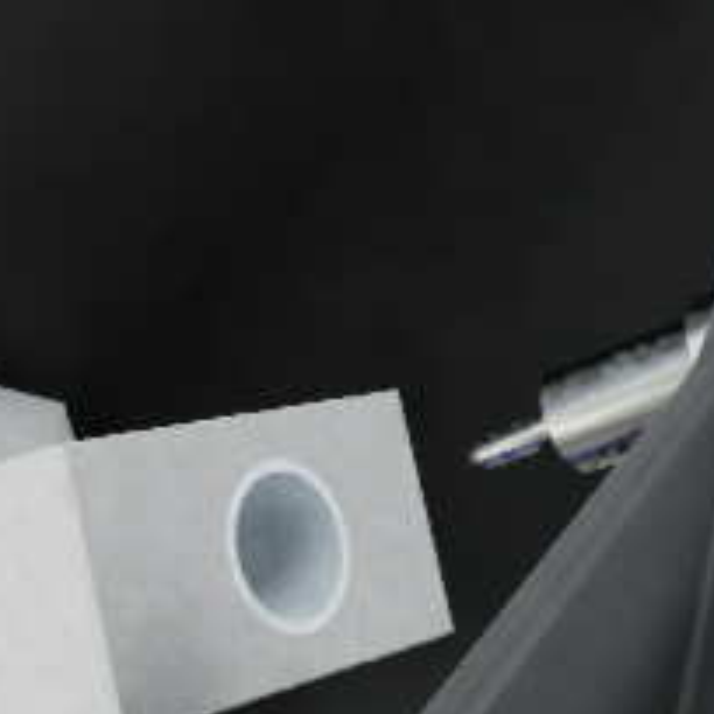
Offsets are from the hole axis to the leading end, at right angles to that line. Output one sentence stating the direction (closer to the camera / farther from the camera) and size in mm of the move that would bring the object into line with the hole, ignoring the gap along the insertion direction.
Move it 8 mm farther from the camera.
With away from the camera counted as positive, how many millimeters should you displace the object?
8 mm
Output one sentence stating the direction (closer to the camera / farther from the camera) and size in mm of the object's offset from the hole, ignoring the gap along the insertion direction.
The object is 8 mm closer to the camera.
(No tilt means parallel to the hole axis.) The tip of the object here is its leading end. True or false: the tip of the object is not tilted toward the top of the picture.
True
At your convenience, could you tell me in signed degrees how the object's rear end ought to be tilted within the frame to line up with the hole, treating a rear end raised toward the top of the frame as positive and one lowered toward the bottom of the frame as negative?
-5°
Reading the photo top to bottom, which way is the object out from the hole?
Toward the top
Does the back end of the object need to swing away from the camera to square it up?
No
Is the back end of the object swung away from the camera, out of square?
Yes
